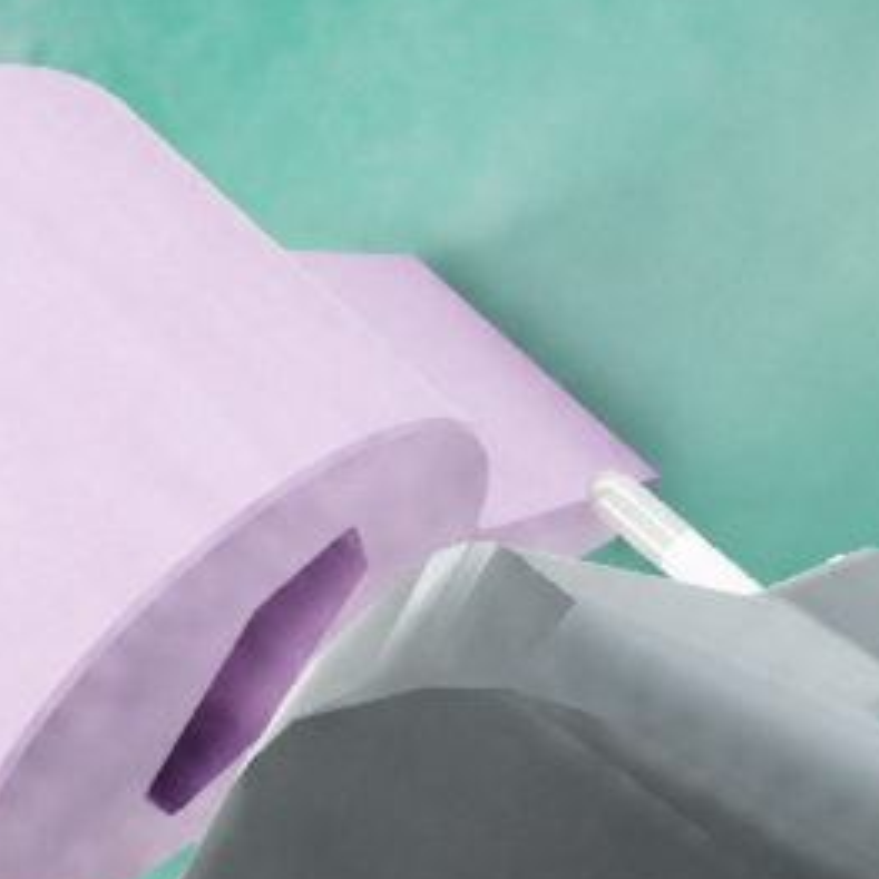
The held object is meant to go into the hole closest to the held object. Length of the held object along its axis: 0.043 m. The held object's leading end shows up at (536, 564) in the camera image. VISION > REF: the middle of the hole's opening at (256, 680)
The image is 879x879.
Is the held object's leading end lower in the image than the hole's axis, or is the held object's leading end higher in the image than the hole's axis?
higher
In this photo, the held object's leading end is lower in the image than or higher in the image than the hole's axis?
higher
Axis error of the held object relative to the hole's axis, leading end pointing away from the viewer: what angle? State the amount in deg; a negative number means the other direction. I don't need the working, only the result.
+7
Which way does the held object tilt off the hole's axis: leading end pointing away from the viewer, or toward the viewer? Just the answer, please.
away
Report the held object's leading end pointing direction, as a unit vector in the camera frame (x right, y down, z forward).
[-0.69, -0.65, 0.32]
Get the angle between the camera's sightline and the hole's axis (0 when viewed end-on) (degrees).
72
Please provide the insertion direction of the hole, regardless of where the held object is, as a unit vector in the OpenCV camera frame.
[-0.71, -0.67, 0.21]
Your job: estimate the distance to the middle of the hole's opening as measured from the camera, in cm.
12.5 cm
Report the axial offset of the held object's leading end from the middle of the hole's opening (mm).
10.9
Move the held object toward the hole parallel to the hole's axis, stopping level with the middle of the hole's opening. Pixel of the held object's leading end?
(443, 477)
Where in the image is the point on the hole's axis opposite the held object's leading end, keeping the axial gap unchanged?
(345, 771)
